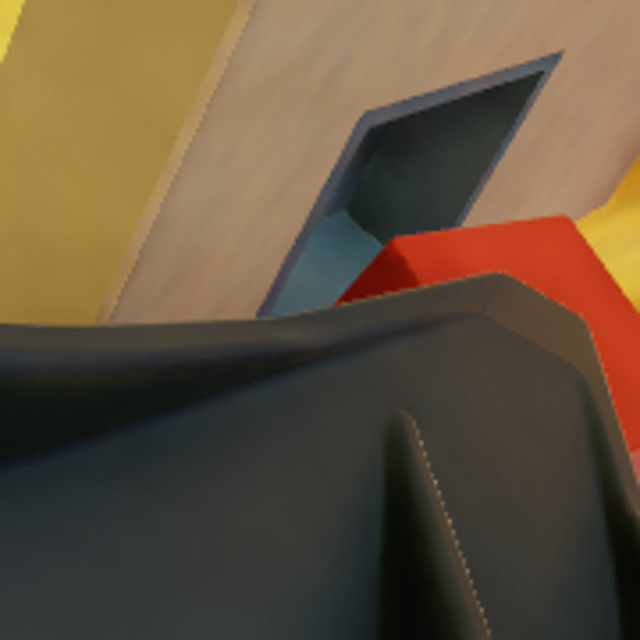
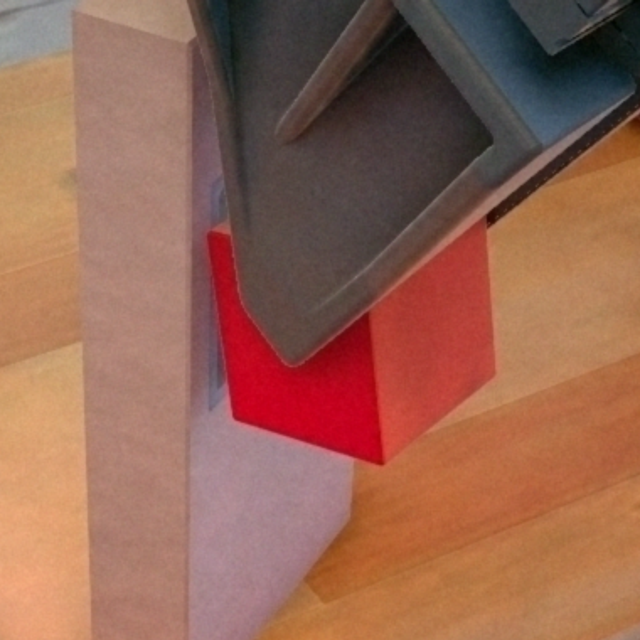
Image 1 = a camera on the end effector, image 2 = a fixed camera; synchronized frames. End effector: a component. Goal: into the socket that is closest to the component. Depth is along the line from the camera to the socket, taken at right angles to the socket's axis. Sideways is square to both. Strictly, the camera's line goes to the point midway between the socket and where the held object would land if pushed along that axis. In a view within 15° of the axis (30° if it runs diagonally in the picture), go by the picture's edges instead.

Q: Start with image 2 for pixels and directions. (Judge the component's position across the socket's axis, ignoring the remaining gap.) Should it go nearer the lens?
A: No

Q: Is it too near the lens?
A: Yes

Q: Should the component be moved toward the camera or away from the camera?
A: away from the camera

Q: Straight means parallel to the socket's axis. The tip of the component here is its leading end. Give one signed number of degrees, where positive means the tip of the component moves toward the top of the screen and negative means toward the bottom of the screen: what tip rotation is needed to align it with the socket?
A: 3

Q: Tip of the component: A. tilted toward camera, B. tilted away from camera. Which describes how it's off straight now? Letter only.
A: B

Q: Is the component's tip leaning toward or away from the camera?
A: It's leaning away from the camera.

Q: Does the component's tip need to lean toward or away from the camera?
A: It needs to lean toward the camera.

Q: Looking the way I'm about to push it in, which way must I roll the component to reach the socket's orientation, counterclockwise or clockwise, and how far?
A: Counterclockwise, 2°.

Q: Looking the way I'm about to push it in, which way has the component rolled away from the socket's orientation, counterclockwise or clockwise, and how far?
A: Clockwise, 2°.

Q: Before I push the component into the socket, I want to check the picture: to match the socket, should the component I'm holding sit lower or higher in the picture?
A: higher

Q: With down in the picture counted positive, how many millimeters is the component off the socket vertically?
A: 6.3 mm
